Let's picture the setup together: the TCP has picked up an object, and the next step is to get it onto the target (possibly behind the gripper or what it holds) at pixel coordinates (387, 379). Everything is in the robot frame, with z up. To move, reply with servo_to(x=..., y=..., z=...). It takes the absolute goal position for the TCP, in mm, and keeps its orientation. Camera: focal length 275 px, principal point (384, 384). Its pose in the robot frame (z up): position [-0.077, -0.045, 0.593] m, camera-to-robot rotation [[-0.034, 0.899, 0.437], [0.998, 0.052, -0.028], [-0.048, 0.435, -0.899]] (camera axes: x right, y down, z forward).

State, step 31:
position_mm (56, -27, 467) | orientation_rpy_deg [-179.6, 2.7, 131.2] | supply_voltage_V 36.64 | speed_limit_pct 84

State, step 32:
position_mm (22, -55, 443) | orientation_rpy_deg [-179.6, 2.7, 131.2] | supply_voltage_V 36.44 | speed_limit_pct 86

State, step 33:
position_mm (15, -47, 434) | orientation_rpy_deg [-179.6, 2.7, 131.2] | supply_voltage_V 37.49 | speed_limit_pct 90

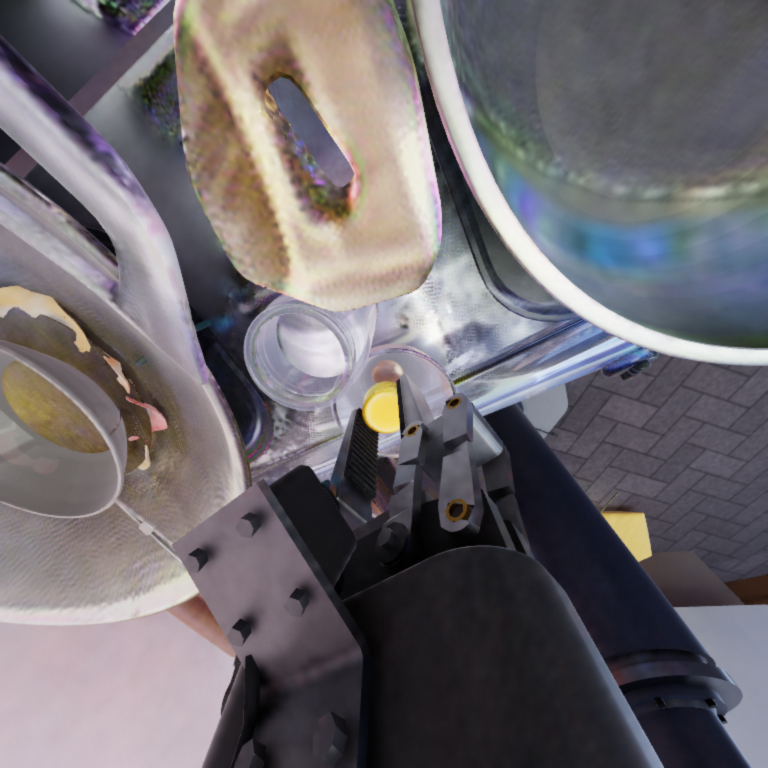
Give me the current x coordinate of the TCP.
15 mm

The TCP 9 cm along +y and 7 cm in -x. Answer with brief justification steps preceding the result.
Now at (15, -47, 434)
Move by (-70, 90, 0)
x: 15 - 70 = -55
y: -47 + 90 = 43
z: 434 + 0 = 434
Answer: servo_to(x=-55, y=43, z=434)

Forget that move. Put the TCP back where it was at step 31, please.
servo_to(x=56, y=-27, z=467)

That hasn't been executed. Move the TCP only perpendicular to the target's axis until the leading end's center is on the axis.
servo_to(x=11, y=-48, z=434)
